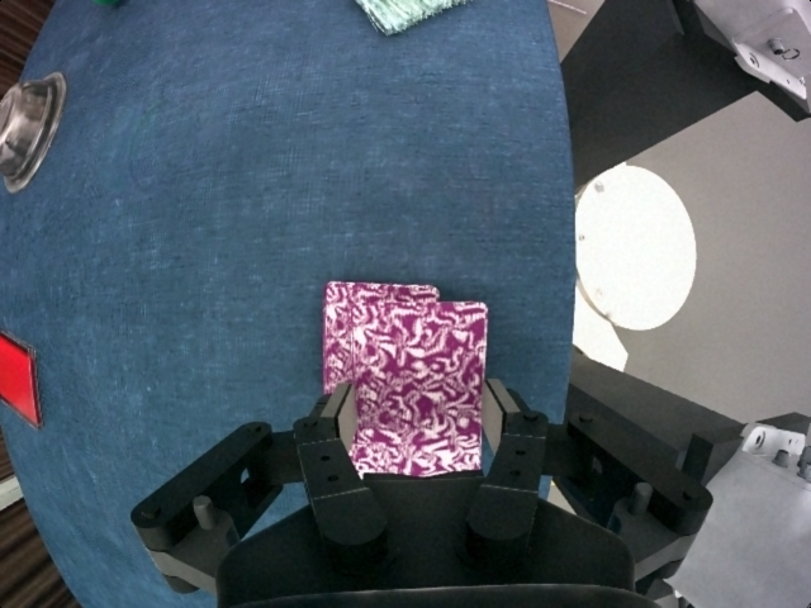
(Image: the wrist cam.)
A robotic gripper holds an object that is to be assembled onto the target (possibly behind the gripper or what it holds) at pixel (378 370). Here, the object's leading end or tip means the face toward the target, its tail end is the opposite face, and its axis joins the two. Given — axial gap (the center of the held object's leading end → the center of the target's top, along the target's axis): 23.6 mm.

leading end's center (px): (418, 400)
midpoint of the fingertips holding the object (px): (419, 404)
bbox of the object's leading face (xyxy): [346, 301, 481, 479]
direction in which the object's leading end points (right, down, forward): [0.00, -0.14, 0.99]
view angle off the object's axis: 24°
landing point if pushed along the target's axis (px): (417, 385)

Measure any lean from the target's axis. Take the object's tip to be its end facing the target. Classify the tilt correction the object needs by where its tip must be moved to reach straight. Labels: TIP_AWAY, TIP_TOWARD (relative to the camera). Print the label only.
TIP_AWAY

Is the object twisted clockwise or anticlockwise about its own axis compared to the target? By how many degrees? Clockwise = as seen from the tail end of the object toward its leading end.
anticlockwise, 4°

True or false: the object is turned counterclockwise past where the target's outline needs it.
True

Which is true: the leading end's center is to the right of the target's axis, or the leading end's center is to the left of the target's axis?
right

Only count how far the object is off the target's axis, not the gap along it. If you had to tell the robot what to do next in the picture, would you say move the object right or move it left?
I'd say move it left.

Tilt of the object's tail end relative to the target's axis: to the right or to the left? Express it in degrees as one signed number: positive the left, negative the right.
-1

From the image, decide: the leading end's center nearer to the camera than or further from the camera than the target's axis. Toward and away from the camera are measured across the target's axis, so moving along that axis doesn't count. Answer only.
further

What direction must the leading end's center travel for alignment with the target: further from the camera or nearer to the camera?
nearer
